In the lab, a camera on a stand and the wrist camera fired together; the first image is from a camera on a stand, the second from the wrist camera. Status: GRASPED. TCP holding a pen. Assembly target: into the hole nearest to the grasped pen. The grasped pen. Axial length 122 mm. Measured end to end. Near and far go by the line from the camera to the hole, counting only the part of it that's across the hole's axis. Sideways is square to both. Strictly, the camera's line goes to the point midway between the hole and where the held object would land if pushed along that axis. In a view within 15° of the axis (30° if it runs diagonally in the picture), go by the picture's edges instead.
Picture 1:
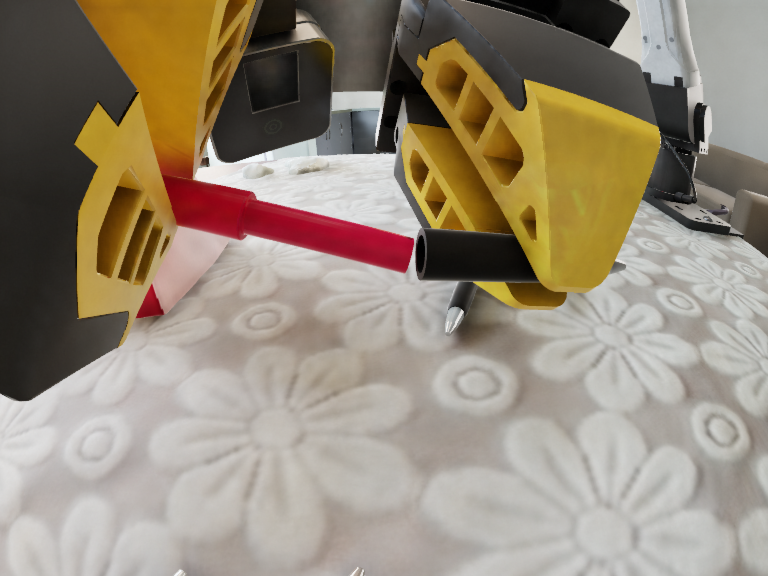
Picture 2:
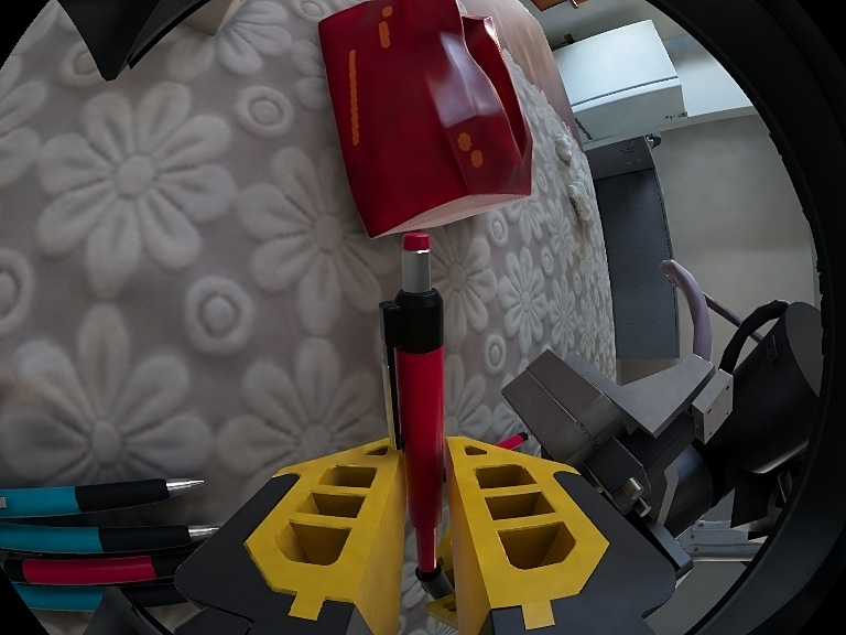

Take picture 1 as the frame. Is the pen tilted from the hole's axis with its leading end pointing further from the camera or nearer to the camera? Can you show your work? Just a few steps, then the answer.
If it were straight, the pen would be seen about 79° from end-on
It's seen about 83° from end-on
Its back end leans 83 - 79 = 4° further from the camera, so its leading end points nearer to the camera
Answer: Nearer

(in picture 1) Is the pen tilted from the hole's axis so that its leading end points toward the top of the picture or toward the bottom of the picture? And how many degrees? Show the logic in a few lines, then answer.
Leading end at [409, 256]
50 mm back along its center line: [188, 203]
If it were straight, that would be at [174, 252]
The difference has a component of 50.0 px toward the top of the picture
At about 4.6 px/mm, that's 50.0 / 4.6 = 10.9 mm
Its back end leans asin(10.9 / 50) = 13° that way, so its leading end points toward the bottom of the picture
Answer: Down, 13°

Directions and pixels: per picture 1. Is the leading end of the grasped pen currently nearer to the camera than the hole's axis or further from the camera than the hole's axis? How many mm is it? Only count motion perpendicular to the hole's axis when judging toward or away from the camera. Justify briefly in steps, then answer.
Picture 1: leading end at [409, 256], hole at [420, 254]
Picture 2: leading end at [427, 564], hole at [428, 571]
Let g be the gap along the axis, d the offset away from picture 1's camera, and s the offset downward in picture 1
s ≈ 0.5 mm
In picture 1 it looks 2.3 mm out along the axis: 0.97 g + 0.23 d = 2.3
In picture 2 it looks 1.1 mm across the axis (right is positive): 0.68 d - 0.73 s = 1.1
Solving: g = 1.9 mm, d = 2.2 mm
Answer: Further, 2.2 mm

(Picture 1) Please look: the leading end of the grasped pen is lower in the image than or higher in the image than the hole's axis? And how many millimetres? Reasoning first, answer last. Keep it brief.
Leading end at [409, 256], hole at [420, 254]
Gap along the axis ≈ 1.9 mm
Pushed straight in, it lands at [418, 256]
Its miss has a component of 2.3 px toward the bottom of the picture
Scale that way ≈ 4.91 px/mm
Offset = 2.3 / 4.91 = 0.5 mm
Answer: Lower, 0.5 mm
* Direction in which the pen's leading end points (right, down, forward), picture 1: [0.97, 0.24, 0.07]
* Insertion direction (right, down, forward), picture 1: [0.99, 0.02, 0.13]
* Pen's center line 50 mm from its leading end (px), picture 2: [424, 490]
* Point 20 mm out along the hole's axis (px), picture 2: [414, 549]
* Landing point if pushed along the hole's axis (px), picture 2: [428, 566]

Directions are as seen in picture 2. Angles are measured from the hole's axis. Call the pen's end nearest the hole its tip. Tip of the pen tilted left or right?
Left
